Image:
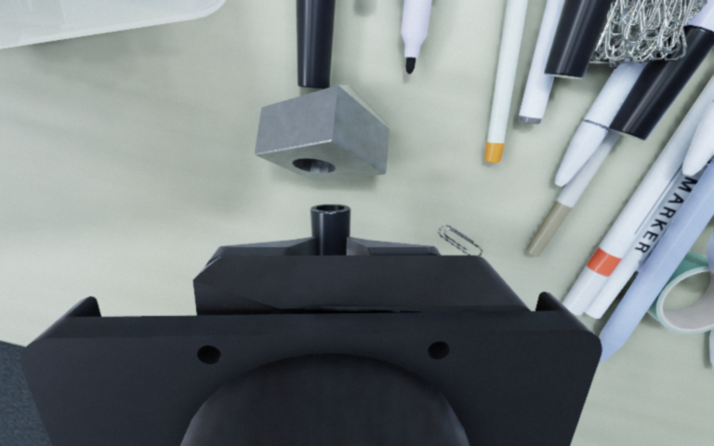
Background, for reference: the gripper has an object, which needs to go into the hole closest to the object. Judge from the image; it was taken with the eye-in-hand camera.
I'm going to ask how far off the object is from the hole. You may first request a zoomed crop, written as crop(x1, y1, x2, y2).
crop(250, 100, 410, 260)
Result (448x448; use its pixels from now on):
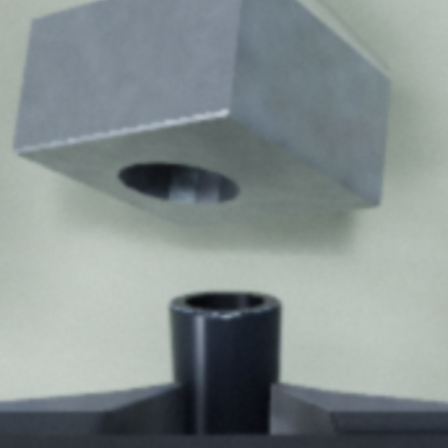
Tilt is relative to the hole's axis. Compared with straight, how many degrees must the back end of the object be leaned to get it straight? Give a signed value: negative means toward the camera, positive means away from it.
-23°
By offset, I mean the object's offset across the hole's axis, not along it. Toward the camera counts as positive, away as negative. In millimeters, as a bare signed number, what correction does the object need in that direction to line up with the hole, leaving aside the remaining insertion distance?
4.0
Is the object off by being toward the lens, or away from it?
Away from the lens, 4.0 mm.
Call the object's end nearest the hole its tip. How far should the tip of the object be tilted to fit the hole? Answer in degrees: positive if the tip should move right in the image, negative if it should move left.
+8°
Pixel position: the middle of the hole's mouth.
[179, 184]
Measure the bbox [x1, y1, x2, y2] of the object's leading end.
[166, 290, 282, 313]
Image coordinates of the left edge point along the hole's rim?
[117, 176]
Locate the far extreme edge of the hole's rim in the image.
[179, 202]
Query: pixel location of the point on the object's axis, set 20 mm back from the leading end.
[226, 420]
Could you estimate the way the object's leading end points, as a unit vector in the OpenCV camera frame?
[0.00, -0.97, -0.25]
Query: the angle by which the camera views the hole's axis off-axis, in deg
72°
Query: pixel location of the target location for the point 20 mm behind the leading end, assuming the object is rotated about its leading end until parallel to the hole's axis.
[211, 425]
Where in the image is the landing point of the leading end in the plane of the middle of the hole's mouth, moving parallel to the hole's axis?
[236, 199]
